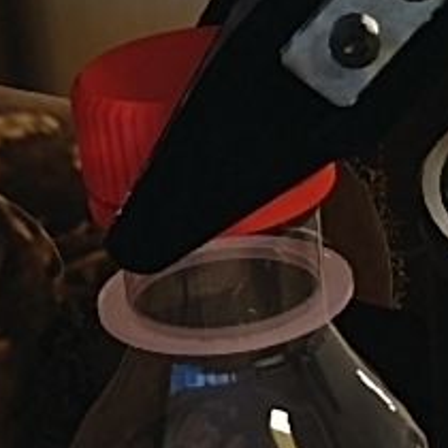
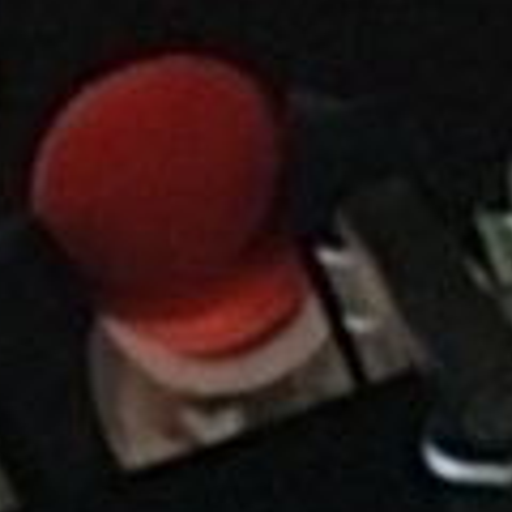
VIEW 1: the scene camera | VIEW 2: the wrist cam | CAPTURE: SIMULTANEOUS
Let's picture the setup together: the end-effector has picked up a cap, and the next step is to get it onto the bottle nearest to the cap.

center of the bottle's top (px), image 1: [226, 284]
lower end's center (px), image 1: [214, 189]
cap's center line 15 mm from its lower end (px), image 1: [196, 80]
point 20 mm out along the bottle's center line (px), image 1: [212, 142]
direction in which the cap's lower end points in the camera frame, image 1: [0.06, 0.92, 0.38]
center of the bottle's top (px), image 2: [219, 265]
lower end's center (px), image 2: [198, 228]
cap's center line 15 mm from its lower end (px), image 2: [164, 179]
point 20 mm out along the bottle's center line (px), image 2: [182, 214]
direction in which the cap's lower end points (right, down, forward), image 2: [0.29, 0.53, 0.80]
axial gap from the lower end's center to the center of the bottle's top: 13.3 mm
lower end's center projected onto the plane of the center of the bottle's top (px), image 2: [221, 261]
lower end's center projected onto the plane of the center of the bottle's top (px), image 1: [224, 283]
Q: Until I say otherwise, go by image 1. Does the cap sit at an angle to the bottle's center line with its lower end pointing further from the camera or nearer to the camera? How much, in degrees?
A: 0°
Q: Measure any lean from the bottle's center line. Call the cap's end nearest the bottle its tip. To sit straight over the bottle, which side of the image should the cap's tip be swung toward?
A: Left
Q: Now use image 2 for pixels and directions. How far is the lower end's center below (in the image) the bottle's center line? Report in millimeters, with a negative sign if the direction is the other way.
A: -0.5
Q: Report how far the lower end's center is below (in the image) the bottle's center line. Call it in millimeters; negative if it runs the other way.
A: -0.5
